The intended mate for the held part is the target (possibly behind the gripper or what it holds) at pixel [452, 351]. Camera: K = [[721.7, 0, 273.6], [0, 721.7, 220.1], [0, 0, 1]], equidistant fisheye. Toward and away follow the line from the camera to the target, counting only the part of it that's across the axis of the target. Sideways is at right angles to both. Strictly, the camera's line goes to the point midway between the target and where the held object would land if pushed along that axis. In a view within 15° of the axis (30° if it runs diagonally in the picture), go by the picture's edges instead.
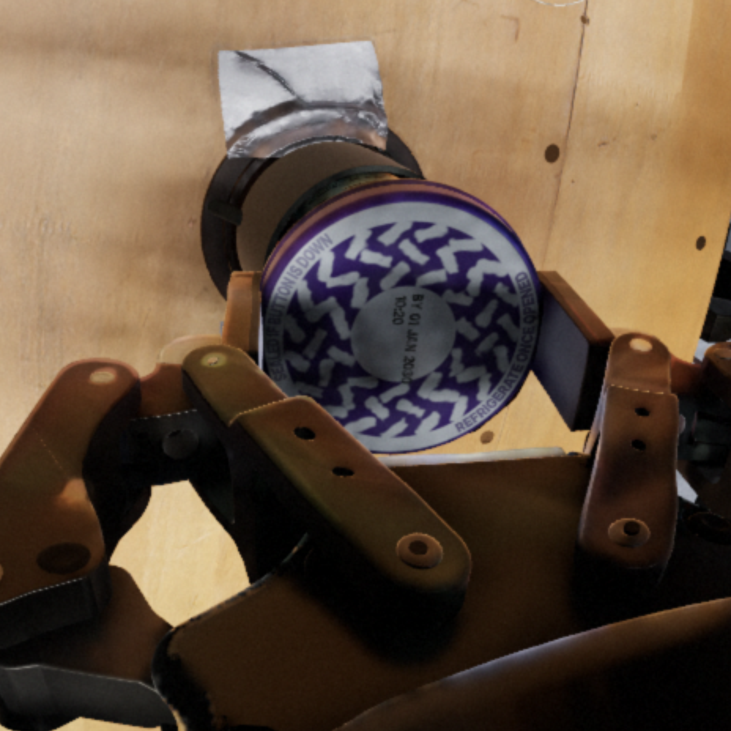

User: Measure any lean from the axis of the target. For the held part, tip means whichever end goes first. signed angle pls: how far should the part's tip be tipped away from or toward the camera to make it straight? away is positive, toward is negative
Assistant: -7°

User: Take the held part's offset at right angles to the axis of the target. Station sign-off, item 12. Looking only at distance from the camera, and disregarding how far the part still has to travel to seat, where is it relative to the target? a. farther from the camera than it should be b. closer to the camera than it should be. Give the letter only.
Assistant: b

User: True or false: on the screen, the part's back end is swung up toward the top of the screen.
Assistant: False

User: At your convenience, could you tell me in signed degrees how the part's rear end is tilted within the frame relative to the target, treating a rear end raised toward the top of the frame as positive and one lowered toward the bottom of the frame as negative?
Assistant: -12°

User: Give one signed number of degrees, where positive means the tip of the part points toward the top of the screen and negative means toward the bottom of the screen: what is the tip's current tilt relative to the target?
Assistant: 12
